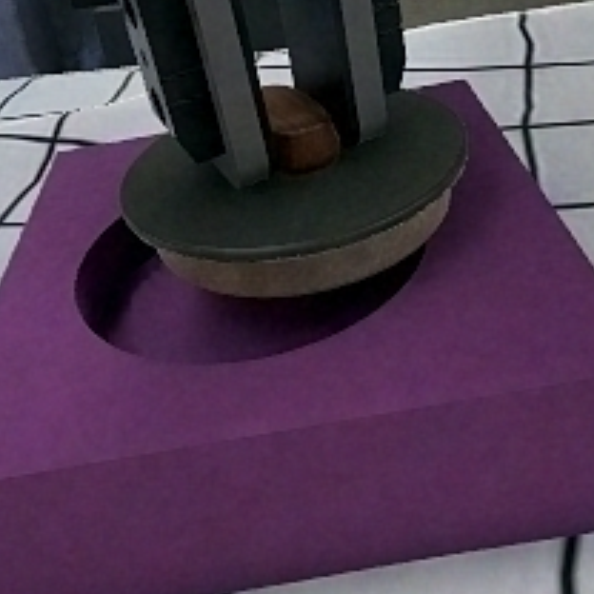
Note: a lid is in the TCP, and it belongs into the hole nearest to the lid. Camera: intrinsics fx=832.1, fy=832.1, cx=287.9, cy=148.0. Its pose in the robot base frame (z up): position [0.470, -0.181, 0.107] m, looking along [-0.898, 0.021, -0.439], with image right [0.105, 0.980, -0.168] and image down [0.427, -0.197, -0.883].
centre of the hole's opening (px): (249, 242)
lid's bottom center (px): (301, 209)
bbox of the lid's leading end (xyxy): [157, 142, 450, 301]
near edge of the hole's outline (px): (266, 357)
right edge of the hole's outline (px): (421, 206)
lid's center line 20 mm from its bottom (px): (281, 108)
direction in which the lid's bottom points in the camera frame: [0.18, 0.88, 0.43]
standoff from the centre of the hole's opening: 1.1 mm
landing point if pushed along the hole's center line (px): (302, 215)

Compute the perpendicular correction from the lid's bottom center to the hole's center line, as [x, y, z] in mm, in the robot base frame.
[5.7, -10.0, 0.0]

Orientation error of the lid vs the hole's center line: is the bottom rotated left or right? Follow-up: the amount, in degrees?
0°

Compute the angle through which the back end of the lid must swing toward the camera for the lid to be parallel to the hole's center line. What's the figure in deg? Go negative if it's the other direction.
0

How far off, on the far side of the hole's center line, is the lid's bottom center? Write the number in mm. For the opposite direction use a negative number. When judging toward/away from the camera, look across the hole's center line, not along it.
+5.5

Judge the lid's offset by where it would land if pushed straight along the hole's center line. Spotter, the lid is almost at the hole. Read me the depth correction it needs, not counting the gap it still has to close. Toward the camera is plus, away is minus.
+5.5 mm

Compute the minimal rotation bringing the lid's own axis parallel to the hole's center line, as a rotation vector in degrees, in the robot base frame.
[0, 0, 0]
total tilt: 1°
